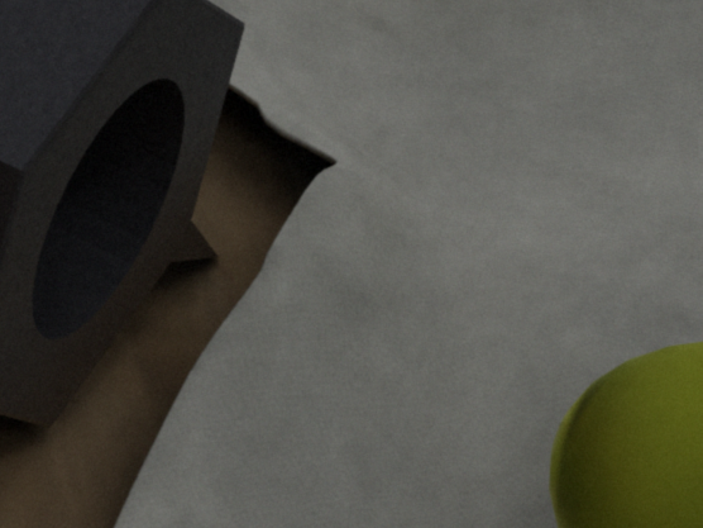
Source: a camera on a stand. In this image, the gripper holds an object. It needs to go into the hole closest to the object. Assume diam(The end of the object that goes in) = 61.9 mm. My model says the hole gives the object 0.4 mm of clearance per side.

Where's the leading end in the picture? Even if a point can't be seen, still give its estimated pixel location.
(561, 431)
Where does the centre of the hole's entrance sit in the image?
(109, 209)
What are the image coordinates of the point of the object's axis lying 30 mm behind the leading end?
(691, 485)
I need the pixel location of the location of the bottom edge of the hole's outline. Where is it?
(46, 338)
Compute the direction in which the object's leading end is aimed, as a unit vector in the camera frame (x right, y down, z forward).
[-0.85, -0.35, 0.40]
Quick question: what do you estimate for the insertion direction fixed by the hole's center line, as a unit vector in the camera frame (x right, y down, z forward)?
[-0.84, -0.41, 0.35]
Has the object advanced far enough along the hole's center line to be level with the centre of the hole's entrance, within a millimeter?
no
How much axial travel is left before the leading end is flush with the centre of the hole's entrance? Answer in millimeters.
112.2 mm
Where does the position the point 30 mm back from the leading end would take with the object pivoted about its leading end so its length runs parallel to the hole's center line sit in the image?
(689, 494)
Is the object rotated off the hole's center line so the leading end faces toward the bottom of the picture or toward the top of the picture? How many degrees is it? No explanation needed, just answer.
down, 3°
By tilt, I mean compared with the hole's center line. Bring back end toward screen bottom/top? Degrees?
Toward screen bottom, 3°
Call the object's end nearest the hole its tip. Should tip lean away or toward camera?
toward
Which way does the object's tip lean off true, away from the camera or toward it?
Away
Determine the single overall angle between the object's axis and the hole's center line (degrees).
5°
